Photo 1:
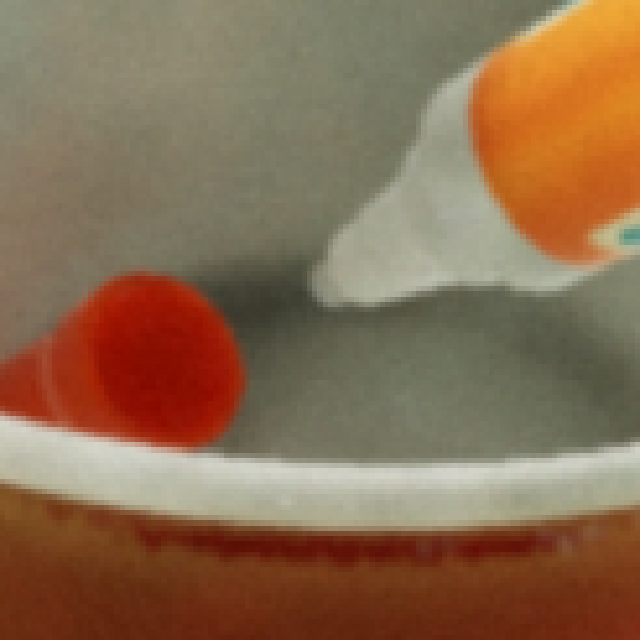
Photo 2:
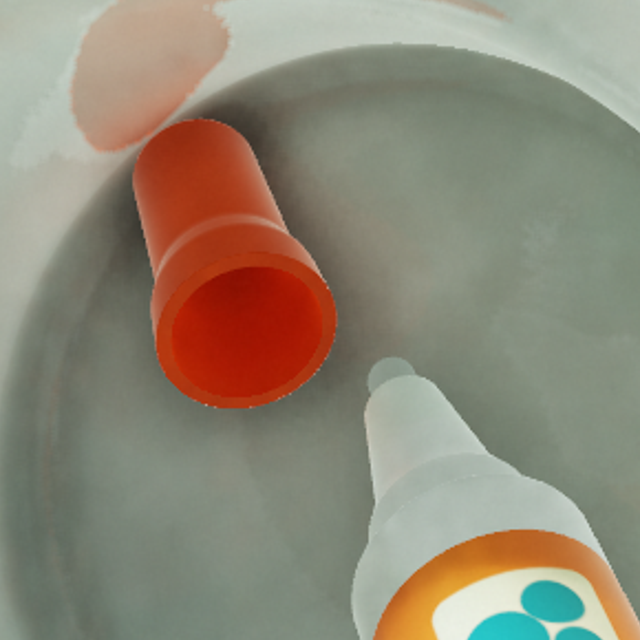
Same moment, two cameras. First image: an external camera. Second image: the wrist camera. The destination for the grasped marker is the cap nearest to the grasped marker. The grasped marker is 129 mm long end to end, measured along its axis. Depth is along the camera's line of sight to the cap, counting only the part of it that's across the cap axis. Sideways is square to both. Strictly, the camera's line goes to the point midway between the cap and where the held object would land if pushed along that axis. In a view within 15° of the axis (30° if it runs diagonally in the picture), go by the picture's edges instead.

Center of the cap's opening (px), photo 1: (164, 361)
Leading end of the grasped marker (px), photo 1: (323, 288)
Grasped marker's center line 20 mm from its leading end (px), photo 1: (471, 205)
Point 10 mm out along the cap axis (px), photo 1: (230, 330)
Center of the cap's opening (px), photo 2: (247, 332)
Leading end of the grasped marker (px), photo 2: (388, 372)
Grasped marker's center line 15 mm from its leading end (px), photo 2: (436, 488)
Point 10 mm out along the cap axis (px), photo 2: (271, 404)
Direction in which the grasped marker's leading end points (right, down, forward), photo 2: [-0.23, -0.37, 0.90]
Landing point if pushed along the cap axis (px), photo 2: (352, 291)
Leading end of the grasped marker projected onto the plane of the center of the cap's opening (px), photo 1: (245, 324)
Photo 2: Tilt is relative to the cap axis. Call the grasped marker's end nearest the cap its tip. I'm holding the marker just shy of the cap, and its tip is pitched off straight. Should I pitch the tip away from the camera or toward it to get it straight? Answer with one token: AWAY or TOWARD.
TOWARD
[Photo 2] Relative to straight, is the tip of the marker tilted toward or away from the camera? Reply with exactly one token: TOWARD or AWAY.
AWAY
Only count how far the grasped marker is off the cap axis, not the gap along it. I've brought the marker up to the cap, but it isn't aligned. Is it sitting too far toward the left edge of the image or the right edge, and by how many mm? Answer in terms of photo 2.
The right edge, 9 mm
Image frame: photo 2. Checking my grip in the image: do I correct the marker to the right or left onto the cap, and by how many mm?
Left, 9 mm
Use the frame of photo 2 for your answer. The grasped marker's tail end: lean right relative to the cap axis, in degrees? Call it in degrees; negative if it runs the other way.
-1
